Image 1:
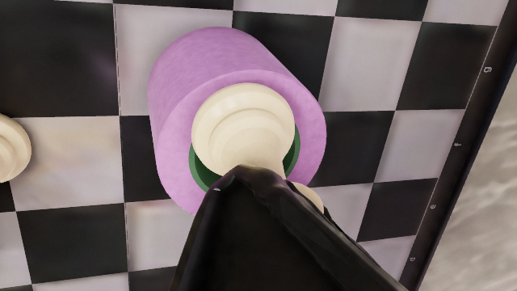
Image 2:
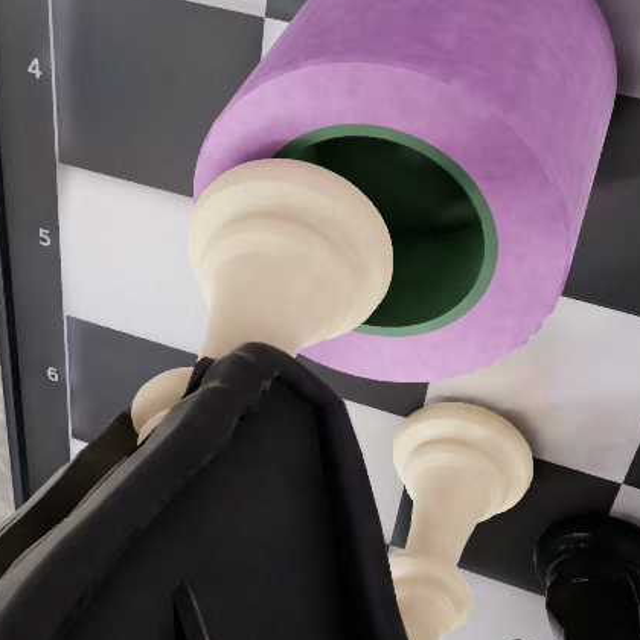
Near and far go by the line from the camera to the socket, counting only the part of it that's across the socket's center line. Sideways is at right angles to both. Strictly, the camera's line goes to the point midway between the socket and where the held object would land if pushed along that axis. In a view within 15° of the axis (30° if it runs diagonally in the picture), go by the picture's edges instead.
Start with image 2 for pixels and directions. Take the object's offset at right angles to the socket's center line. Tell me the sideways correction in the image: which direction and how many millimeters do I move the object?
Right, 7.8 mm
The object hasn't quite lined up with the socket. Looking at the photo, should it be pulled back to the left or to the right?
It should be pulled back to the right.
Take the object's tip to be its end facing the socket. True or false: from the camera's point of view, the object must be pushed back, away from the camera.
False
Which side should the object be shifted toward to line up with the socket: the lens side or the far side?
the lens side
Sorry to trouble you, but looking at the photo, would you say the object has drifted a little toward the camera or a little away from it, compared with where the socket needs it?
away
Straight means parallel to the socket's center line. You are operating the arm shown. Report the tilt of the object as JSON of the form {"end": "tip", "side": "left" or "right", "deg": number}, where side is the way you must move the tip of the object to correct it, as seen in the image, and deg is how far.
{"end": "tip", "side": "right", "deg": 4}
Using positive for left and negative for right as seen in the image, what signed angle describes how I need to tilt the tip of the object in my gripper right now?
-4°
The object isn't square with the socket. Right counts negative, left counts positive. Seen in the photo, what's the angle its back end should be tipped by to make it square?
4°
